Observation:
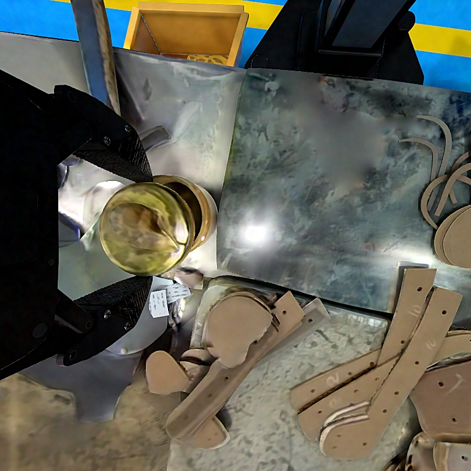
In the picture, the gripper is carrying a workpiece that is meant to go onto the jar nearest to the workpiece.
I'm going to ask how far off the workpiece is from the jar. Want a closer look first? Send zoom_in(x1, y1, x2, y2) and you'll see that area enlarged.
zoom_in(90, 110, 280, 300)
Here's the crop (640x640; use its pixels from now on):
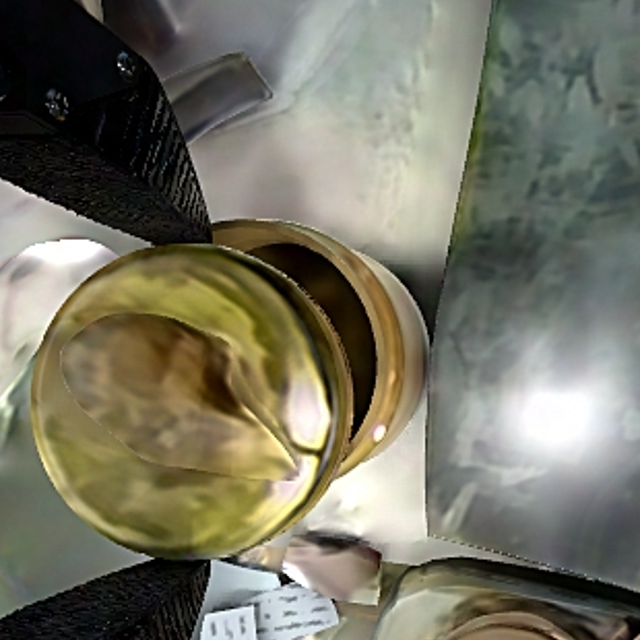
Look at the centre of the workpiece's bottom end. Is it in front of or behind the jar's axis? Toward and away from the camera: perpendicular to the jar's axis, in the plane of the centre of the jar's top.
Behind
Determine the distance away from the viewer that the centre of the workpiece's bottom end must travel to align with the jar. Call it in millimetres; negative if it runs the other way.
-10.9
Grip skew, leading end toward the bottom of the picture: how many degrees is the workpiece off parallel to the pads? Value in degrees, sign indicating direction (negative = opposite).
0
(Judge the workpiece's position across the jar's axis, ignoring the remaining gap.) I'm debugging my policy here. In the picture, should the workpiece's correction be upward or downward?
Upward
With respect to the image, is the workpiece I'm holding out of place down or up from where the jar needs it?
down
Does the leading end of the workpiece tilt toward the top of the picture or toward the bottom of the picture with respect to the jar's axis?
Down
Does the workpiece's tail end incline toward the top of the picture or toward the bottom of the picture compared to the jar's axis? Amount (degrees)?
Up, 6°
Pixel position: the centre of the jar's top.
[247, 361]
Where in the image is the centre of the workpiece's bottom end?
[202, 403]
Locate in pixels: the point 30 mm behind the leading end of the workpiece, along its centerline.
[139, 401]
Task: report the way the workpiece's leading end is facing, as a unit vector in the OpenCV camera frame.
[0.05, -0.01, 1.00]
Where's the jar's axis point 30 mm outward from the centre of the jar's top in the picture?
[196, 364]
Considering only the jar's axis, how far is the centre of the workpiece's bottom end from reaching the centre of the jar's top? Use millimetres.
8.5 mm
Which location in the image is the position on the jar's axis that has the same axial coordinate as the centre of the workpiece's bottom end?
[234, 362]
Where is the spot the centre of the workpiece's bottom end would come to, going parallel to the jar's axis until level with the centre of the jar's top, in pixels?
[216, 400]
